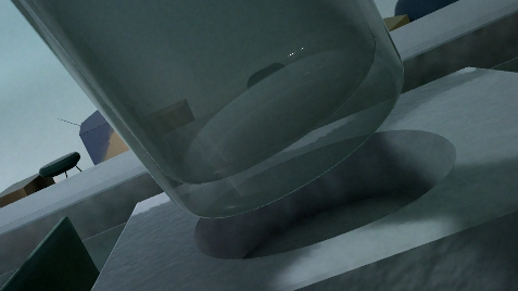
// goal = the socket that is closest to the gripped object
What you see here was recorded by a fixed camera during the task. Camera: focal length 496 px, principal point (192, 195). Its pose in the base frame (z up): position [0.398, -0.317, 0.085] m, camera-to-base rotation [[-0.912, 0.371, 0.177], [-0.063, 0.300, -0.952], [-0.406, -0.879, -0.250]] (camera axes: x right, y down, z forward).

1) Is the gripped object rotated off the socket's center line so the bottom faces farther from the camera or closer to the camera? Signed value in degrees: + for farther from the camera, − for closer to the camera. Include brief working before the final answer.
If it were straight, the gripped object would be seen about 78° from end-on
It's seen about 67° from end-on
Its upper end leans 78 - 67 = 11° closer to the camera, so its bottom points farther from the camera
So: 11

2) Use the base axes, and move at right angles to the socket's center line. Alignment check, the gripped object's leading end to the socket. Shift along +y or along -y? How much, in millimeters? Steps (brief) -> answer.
Move right ≈ 2.3 mm, along [-1.00, 0.04, 0.00]
Move farther from the camera ≈ -6.0 mm, along [-0.04, -1.00, 0.00]
y: 2.3 × 0.04 + -6.0 × -1.0 = 6.1 mm
So: +y, 6.1 mm

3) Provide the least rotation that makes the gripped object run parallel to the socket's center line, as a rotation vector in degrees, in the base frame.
[11, -10, 0]

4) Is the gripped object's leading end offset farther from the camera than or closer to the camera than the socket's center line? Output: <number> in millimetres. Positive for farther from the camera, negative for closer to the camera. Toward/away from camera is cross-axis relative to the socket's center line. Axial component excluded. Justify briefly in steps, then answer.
Bottom at (281, 134), socket at (311, 186)
Gap along the axis ≈ 14.4 mm
Pushed straight in, it lands at (300, 182)
Its miss has a component of 7.2 px farther from the camera
Scale that way ≈ 1.21 px/mm
Offset = 7.2 / 1.21 = 6.0 mm
So: 6.0

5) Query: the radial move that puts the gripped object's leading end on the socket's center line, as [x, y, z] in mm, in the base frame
[-2.1, 6.1, 0.0]
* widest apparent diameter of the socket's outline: 277 px
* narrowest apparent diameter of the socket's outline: 89 px
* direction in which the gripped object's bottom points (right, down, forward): [0.57, 0.73, 0.39]
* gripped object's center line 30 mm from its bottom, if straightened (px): (237, 23)
